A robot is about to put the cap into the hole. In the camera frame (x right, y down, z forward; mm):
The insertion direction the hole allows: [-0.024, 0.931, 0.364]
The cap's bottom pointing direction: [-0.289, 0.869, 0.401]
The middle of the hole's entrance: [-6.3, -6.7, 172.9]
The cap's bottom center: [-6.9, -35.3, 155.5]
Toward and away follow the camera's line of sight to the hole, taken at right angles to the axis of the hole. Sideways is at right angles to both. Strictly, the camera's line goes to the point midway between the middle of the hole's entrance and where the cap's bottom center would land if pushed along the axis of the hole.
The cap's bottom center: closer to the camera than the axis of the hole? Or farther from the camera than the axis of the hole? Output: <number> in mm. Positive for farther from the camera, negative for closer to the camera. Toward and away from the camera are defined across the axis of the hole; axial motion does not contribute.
-5.7

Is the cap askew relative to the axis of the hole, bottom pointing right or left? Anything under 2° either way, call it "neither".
Left

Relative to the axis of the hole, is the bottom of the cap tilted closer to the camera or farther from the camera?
Farther

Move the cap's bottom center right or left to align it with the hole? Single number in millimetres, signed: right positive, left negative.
1.5
